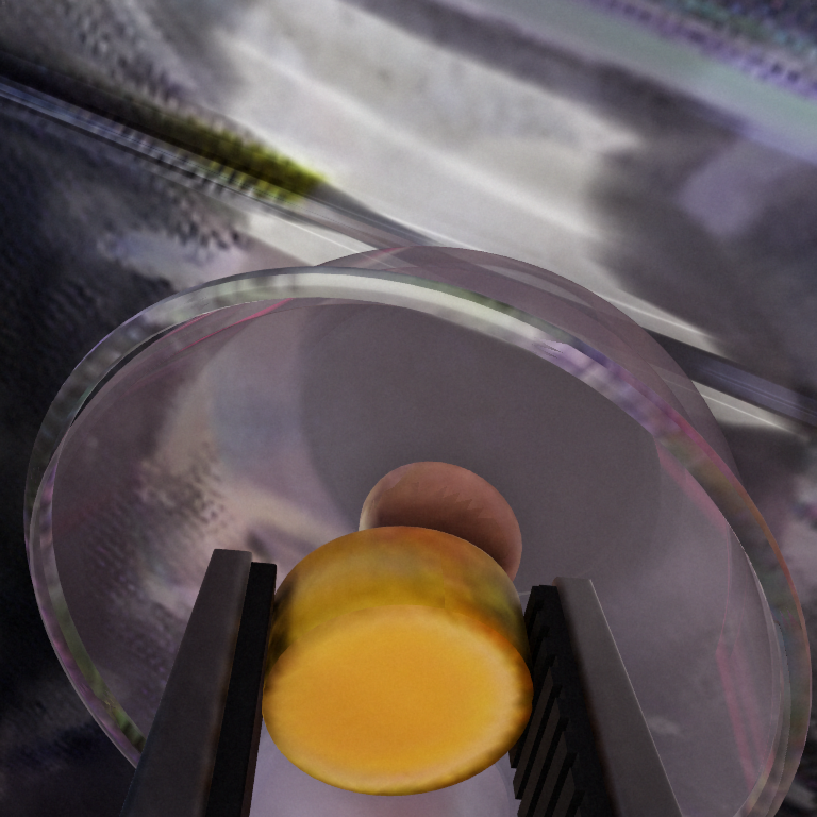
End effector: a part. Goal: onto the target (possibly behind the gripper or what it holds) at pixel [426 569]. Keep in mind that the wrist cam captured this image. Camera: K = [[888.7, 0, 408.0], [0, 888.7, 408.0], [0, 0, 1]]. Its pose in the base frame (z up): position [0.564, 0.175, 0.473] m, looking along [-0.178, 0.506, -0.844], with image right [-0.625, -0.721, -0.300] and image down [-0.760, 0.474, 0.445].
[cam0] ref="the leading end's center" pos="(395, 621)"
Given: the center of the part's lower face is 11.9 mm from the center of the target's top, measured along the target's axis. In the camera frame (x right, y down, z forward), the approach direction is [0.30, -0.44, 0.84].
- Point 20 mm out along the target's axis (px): (379, 669)
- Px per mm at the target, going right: 7.2
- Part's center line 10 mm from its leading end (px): (395, 679)
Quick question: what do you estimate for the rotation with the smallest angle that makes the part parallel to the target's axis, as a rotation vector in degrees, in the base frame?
[-13, 13, 0]
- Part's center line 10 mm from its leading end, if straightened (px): (368, 676)
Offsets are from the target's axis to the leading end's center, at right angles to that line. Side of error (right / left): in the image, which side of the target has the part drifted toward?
Left
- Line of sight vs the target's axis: 40.8°
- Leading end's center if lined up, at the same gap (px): (400, 625)
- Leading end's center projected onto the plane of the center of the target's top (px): (421, 566)
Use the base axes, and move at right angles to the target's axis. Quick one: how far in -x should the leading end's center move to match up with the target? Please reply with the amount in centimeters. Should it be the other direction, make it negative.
0.08
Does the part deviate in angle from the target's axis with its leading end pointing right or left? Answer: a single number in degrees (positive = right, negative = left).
-17.5
